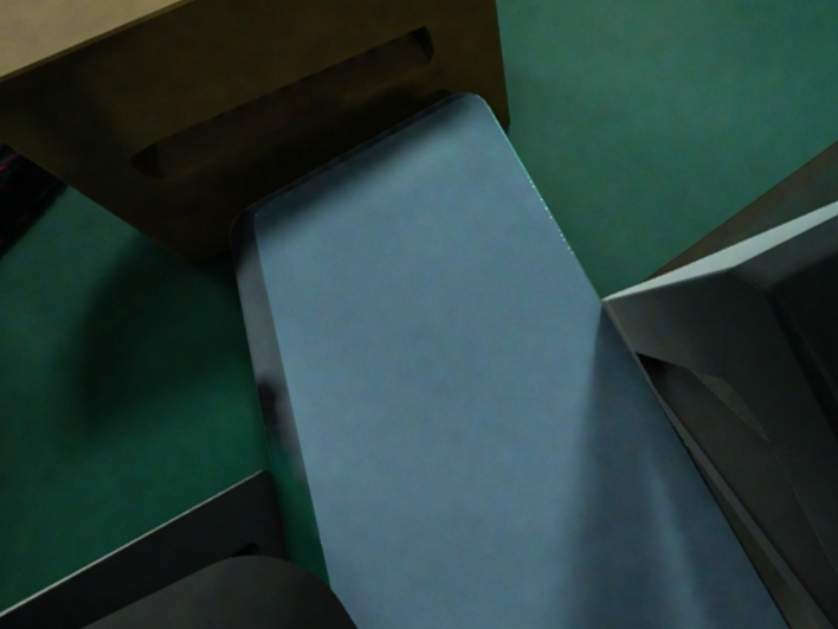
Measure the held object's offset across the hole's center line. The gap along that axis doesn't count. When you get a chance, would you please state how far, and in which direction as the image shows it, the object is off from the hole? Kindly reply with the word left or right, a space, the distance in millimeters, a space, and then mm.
right 11.5 mm
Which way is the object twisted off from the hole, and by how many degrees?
Counterclockwise, 8°
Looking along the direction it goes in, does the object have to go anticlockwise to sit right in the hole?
No
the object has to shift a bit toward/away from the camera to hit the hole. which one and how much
toward, 14.5 mm
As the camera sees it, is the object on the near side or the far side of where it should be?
the far side
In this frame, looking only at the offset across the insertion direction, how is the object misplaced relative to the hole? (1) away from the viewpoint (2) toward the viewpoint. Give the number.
1
